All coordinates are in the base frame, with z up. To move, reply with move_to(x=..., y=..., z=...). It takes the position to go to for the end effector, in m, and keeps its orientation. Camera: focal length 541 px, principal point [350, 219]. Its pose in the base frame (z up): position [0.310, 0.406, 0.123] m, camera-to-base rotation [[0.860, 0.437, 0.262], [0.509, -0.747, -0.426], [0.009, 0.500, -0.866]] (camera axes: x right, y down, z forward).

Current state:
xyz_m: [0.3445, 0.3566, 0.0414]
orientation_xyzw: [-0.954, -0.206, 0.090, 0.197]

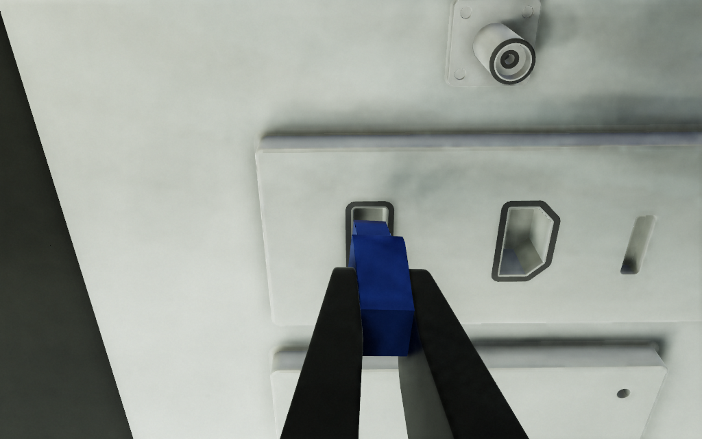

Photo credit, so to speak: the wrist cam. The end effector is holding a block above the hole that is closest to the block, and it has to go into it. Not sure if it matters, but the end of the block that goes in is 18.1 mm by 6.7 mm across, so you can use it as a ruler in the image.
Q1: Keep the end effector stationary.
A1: move_to(x=0.3445, y=0.3566, z=0.0414)
